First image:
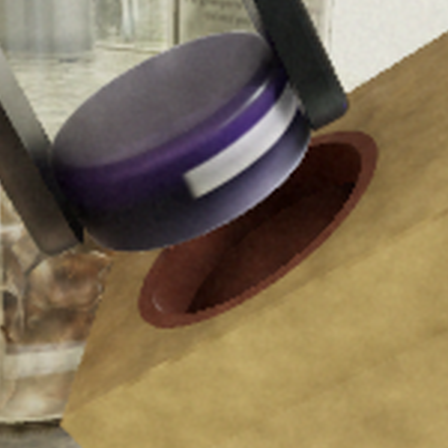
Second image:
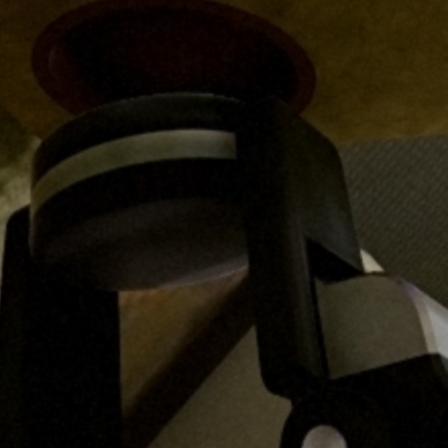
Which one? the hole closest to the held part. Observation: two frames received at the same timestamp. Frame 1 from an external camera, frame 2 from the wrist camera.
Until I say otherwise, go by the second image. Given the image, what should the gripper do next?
Swing the held part's rear end 12 deg left, pivoting on its leading end. Move the held part 0.9 mm right and 2.1 mm closer to the camera. Then guide it straight in.
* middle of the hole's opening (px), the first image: (252, 225)
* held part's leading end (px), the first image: (197, 175)
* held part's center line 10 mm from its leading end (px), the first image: (170, 123)
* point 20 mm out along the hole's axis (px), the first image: (181, 132)
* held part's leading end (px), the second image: (159, 156)
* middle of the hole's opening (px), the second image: (173, 81)
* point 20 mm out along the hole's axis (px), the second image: (160, 194)
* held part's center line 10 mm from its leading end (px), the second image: (165, 216)
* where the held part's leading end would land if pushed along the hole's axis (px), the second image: (167, 86)
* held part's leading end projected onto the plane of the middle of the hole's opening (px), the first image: (243, 235)
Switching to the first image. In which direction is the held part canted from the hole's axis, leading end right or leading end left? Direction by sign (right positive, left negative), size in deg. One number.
-9
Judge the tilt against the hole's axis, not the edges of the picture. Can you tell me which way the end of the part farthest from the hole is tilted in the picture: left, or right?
Right
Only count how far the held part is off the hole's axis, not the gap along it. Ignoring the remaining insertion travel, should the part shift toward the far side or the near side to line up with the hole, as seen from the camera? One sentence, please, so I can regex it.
It should shift toward the far side.
